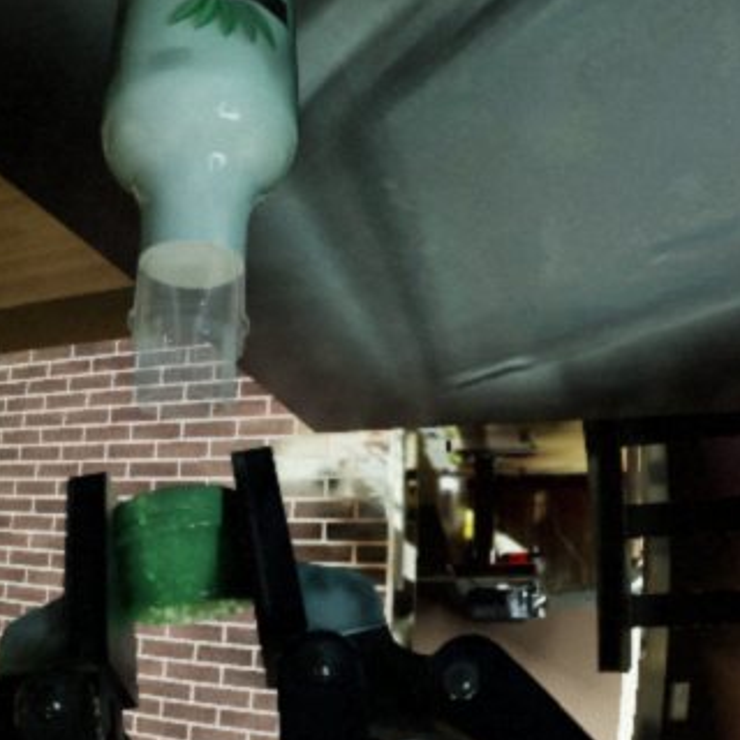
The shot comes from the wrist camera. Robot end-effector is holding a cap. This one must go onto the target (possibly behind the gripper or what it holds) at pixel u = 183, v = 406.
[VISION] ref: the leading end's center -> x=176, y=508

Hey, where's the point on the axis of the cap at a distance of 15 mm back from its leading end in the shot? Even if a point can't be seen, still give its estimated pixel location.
x=188, y=588
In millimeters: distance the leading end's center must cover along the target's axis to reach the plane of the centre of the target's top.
21.8 mm
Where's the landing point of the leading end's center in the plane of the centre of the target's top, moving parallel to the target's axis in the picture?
x=183, y=394
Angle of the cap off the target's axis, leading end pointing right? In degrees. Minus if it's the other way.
-11
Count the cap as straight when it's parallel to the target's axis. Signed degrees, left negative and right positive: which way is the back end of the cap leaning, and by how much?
+11°
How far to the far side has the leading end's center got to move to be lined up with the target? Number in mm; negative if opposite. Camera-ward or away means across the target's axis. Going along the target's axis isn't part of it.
+8.5
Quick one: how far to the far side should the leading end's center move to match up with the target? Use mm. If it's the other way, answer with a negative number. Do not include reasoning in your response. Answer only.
+8.5
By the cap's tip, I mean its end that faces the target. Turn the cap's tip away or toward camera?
toward
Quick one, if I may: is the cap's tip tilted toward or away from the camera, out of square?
Away
